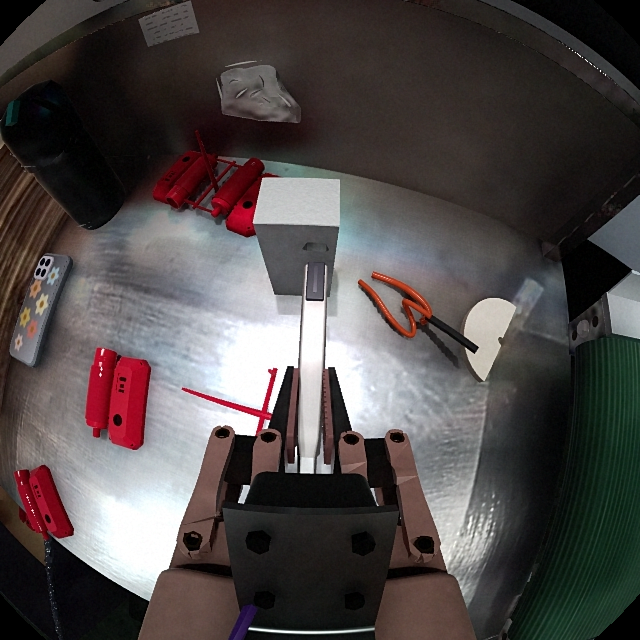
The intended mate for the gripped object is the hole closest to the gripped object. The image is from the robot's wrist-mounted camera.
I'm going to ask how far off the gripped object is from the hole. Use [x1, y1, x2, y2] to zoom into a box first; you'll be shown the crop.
[230, 220, 380, 370]
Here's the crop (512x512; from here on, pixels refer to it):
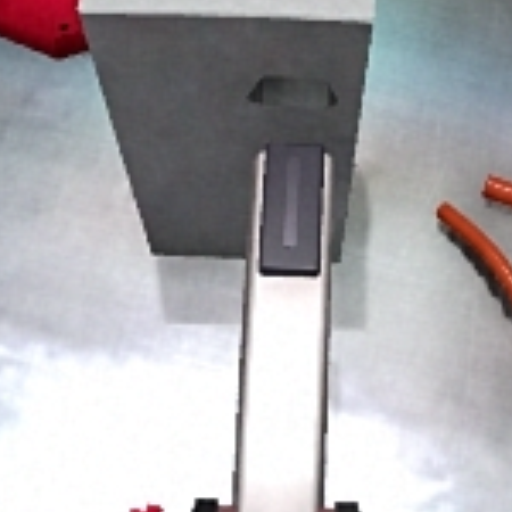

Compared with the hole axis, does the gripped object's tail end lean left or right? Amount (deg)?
0 degrees

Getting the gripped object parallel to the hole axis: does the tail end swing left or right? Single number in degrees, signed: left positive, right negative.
0

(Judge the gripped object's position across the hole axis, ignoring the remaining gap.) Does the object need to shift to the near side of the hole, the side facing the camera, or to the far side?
near

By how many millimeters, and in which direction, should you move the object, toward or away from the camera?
2.4 mm toward the camera

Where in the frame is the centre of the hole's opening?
[292, 92]

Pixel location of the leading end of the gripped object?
[293, 152]

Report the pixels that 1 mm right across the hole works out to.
4.9

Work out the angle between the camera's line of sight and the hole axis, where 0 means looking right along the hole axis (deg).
58 degrees

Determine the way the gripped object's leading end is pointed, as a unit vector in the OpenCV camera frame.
[0.04, -0.95, 0.31]

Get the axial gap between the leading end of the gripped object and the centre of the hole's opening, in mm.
12.8 mm

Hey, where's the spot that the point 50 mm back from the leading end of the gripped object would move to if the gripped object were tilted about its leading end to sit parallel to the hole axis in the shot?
[280, 390]

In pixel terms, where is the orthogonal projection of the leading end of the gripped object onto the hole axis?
[289, 146]

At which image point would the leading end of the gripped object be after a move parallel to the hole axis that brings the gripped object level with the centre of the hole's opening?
[296, 98]
